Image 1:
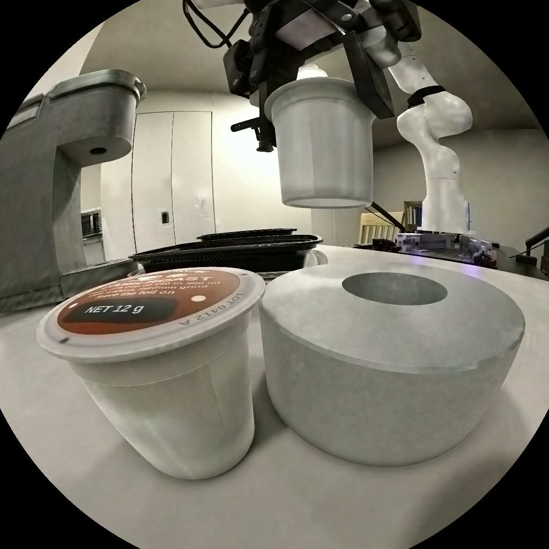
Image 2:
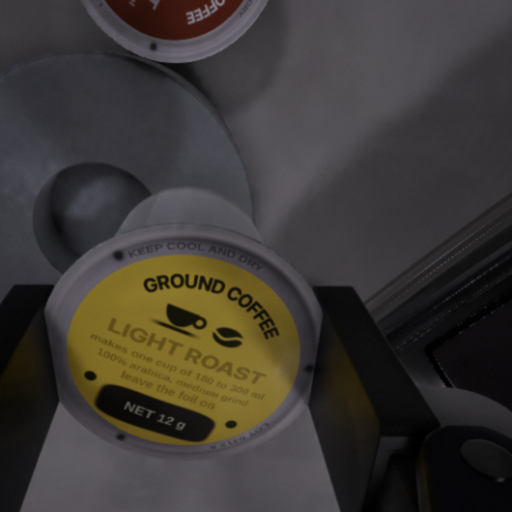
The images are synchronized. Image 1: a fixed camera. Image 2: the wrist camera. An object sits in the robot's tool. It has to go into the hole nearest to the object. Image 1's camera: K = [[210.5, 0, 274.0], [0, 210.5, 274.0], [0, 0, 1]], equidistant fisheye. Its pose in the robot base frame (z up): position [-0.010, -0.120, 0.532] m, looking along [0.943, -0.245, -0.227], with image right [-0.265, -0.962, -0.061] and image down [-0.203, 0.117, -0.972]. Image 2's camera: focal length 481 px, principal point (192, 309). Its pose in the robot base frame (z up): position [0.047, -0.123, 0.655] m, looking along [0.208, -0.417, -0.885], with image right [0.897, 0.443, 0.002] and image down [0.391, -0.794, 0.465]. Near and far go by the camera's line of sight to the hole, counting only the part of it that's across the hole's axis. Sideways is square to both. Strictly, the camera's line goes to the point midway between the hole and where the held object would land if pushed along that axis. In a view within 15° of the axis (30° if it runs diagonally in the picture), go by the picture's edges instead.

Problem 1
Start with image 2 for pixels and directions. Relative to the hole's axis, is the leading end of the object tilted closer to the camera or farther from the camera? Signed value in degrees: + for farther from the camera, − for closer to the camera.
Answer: -3
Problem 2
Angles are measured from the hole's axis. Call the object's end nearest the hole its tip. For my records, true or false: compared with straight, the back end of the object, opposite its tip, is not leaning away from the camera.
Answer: False
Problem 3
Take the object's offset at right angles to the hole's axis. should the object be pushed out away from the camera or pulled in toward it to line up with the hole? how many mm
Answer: pushed out away from the camera, 11 mm
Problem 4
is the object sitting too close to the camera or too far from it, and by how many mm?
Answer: too close to the camera, 11 mm
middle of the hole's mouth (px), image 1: (395, 284)
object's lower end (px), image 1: (327, 204)
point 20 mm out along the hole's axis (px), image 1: (397, 229)
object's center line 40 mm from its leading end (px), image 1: (322, 119)
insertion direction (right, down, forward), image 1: [0.06, 0.97, 0.23]
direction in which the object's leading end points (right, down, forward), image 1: [0.01, 0.98, 0.21]
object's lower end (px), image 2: (188, 256)
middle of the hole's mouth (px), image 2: (98, 228)
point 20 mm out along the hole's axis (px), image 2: (85, 251)
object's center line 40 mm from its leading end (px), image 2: (184, 345)
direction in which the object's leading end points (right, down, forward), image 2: [0.01, -0.51, 0.86]
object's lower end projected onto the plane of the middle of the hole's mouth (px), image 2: (188, 221)
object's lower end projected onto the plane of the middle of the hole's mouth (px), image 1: (329, 275)
